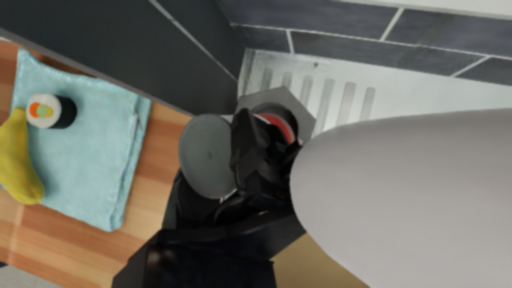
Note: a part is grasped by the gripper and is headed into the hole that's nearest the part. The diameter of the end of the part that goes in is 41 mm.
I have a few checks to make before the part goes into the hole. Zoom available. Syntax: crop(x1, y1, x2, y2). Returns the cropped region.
crop(180, 40, 350, 210)
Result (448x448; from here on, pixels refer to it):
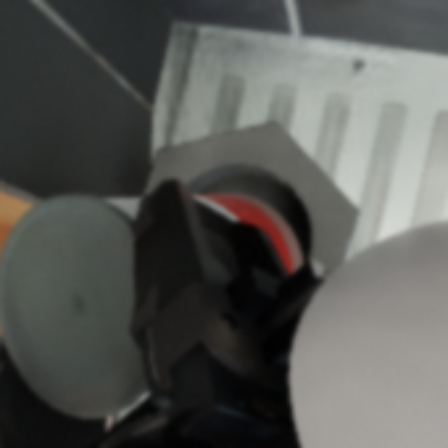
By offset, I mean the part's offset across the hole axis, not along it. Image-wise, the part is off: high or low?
Low
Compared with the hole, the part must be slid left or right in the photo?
Left
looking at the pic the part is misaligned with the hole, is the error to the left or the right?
to the right
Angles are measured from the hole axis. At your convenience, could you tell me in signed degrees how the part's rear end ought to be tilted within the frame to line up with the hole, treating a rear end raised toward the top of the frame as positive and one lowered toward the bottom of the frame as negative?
+8°
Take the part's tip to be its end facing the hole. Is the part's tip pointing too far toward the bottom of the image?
No
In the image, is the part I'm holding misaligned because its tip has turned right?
Yes
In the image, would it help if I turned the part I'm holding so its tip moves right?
No
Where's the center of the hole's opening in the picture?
[235, 239]
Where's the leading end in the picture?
[234, 271]
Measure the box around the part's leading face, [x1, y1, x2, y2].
[170, 194, 305, 348]
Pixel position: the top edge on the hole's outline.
[235, 164]
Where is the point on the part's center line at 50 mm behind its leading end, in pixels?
[112, 299]
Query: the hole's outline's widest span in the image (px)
151 px
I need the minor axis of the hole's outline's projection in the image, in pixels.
147 px
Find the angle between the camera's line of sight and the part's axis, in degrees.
30°
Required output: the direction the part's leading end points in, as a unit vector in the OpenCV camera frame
[0.54, -0.11, 0.84]
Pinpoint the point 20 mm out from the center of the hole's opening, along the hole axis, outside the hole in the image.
[223, 233]
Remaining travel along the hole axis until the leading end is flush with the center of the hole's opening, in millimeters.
Hard to tell when looking along the axis: about 1 to 22 mm. A look from the side would help.
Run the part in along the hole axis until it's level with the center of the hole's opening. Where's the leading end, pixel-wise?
[241, 273]
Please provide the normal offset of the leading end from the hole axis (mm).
10 mm
